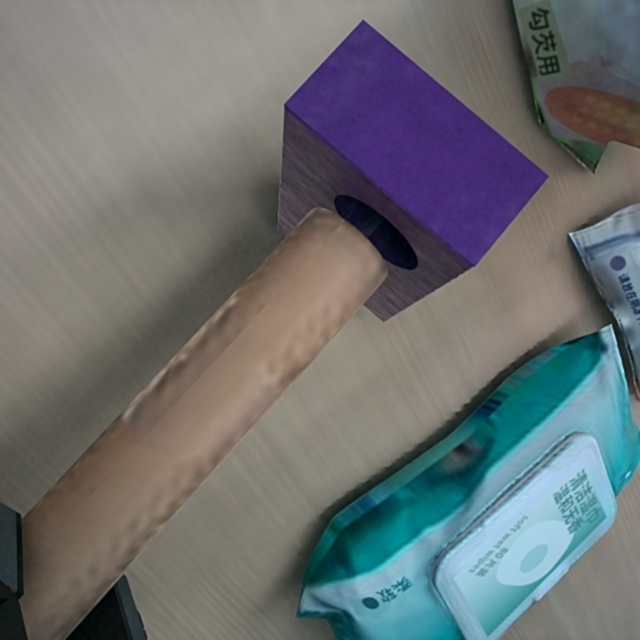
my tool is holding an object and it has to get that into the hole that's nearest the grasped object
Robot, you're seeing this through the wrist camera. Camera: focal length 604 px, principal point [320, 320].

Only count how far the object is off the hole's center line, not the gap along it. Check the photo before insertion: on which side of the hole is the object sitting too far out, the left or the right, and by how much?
The left, 4 mm
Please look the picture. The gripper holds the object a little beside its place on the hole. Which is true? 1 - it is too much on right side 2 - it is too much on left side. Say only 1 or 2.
2
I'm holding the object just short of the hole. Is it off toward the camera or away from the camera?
It's off away from the camera.
